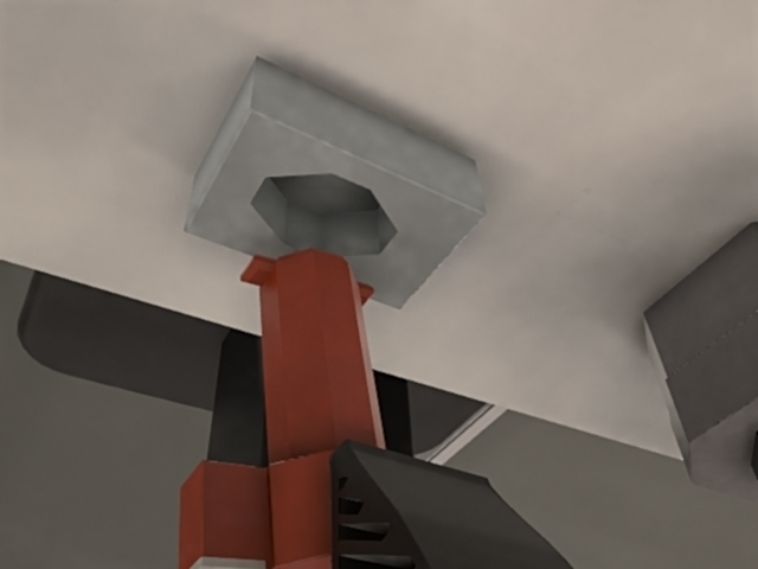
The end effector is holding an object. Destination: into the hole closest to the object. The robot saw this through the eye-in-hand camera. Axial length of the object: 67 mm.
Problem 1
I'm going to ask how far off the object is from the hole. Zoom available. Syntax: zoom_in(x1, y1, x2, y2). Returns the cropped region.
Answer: zoom_in(50, 80, 460, 490)
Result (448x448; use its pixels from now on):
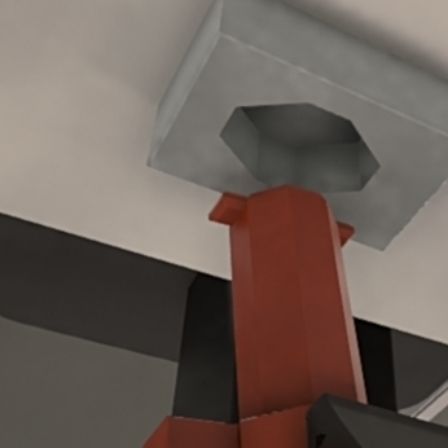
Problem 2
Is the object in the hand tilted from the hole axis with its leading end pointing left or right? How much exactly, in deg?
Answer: Left, 6 deg
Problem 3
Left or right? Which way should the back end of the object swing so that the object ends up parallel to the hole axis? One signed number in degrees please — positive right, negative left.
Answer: -6
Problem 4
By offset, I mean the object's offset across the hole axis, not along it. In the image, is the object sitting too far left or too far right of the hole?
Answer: Left
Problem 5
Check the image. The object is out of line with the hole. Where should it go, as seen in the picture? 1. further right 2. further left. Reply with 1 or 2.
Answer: 1
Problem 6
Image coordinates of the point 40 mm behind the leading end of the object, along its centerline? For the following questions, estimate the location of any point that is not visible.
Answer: (302, 393)
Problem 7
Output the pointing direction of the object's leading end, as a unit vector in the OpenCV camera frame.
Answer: [-0.14, -0.76, 0.63]
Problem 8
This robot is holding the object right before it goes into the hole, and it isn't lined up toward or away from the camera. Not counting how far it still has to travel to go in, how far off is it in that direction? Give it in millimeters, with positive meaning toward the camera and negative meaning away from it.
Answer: -10.0 mm
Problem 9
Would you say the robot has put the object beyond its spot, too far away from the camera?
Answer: Yes
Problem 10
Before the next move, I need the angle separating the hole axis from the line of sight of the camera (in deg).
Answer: 42 deg
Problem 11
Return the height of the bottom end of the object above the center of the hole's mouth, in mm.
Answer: 8.3 mm
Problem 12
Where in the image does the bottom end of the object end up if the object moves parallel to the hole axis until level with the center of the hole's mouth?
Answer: (283, 186)
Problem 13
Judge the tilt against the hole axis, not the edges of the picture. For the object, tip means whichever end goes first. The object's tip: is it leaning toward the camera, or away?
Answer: toward
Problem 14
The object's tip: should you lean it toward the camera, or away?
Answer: away
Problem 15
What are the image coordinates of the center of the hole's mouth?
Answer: (301, 151)
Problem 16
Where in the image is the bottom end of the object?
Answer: (282, 215)
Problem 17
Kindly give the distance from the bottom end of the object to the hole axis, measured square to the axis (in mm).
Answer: 10.7 mm
